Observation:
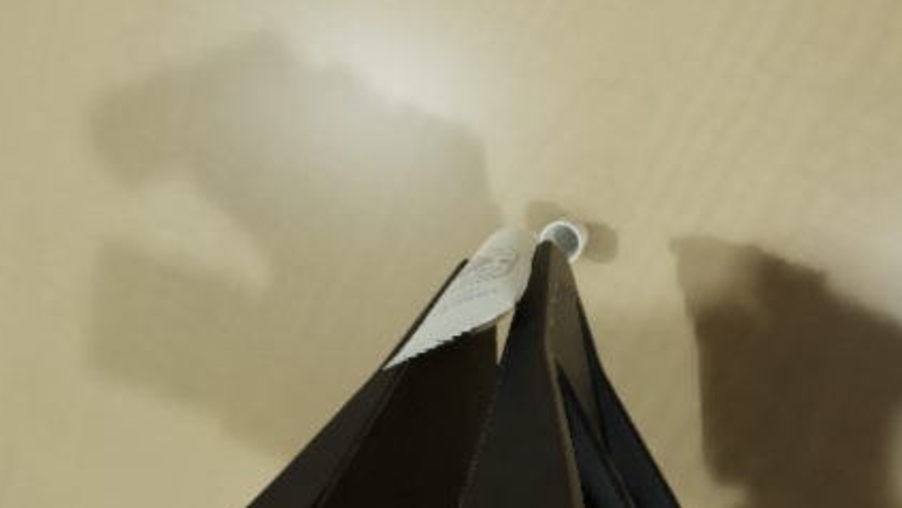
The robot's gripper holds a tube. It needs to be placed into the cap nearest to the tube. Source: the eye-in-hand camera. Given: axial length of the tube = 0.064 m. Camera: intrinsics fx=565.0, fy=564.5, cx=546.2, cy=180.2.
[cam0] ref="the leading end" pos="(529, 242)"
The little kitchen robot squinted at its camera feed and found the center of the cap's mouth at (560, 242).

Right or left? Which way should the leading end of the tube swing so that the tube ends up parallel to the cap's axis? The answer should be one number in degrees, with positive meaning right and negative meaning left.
1

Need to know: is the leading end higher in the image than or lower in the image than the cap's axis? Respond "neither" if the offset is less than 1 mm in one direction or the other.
Higher

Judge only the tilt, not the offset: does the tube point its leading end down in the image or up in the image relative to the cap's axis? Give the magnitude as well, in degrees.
6° up

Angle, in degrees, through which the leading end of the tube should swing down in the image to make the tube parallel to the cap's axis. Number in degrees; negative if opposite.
6

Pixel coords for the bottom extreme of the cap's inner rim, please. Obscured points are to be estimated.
(560, 261)

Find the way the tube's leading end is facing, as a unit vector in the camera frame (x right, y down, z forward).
[0.19, -0.14, 0.97]

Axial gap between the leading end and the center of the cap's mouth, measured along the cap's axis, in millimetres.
Unclear from nearly end-on: probably 38 to 59 mm. A side view would help.

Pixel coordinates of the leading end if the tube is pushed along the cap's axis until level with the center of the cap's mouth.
(560, 222)

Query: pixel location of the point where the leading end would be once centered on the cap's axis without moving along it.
(529, 268)

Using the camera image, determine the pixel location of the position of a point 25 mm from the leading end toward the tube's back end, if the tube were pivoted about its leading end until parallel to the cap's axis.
(503, 259)

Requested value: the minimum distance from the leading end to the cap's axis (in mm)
7.0
